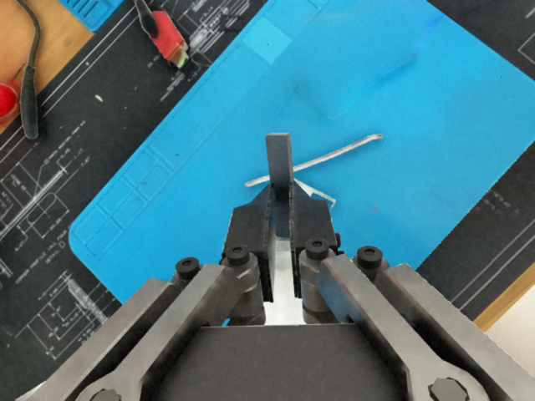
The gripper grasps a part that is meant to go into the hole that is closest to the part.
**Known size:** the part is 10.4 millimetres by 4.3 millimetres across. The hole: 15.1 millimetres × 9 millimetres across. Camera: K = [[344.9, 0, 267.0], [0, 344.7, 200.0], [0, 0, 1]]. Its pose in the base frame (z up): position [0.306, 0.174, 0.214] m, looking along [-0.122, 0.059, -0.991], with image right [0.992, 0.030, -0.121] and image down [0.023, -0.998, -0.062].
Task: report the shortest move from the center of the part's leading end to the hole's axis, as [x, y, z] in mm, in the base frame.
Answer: [-2.1, -2.5, 4.4]
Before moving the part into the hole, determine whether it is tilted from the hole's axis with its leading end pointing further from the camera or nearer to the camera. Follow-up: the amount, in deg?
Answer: 1° further
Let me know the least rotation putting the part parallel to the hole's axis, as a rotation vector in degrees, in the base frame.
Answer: [-1, 2, -3]
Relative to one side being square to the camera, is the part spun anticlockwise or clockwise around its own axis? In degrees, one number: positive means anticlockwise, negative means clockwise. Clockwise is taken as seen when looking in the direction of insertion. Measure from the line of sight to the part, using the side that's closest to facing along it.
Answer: -25
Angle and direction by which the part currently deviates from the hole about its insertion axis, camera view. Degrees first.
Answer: 19° clockwise
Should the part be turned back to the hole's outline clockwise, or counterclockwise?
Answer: counterclockwise
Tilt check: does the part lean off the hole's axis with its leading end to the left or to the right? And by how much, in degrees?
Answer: 3° right
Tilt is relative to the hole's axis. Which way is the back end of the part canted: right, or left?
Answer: It's canted left.
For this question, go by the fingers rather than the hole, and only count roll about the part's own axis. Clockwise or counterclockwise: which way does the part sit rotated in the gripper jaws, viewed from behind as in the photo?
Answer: Clockwise
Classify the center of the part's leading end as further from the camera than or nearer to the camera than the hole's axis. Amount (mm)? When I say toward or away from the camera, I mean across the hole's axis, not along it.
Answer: 4.9 mm further
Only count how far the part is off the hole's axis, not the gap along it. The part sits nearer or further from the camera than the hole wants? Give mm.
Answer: Further, 4.9 mm.
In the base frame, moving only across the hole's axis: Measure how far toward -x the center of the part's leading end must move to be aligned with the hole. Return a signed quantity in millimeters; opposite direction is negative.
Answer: 2.1
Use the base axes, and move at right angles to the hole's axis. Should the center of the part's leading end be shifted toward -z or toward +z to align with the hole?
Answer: +z
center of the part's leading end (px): (287, 236)
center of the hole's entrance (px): (282, 246)
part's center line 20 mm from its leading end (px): (283, 198)
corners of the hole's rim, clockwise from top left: (267, 240), (298, 241), (298, 251), (264, 251)
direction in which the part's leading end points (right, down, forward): [0.11, 0.90, 0.43]
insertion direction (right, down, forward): [0.05, 0.91, 0.42]
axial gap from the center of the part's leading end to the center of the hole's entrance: 2.4 mm
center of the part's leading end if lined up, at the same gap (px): (282, 241)
